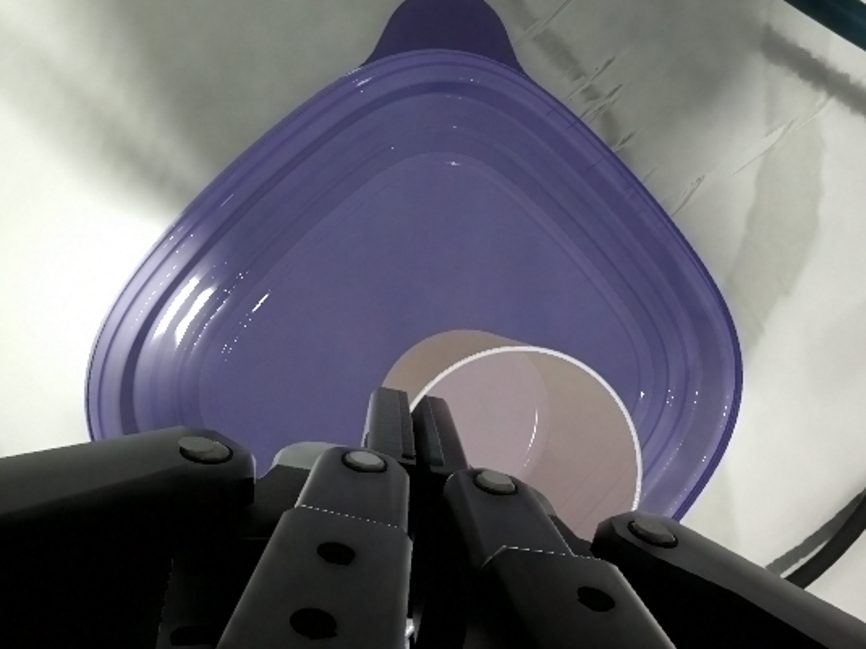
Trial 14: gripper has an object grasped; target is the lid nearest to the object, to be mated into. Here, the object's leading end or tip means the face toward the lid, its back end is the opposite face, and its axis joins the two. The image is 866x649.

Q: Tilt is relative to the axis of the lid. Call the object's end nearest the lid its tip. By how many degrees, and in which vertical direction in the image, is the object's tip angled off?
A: 2° down
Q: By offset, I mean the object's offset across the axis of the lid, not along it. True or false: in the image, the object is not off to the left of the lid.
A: False
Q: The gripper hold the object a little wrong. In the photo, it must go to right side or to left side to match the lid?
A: Right side
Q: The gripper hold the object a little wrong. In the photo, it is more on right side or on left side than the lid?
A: Left side
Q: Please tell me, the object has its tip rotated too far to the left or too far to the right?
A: Too far to the right.
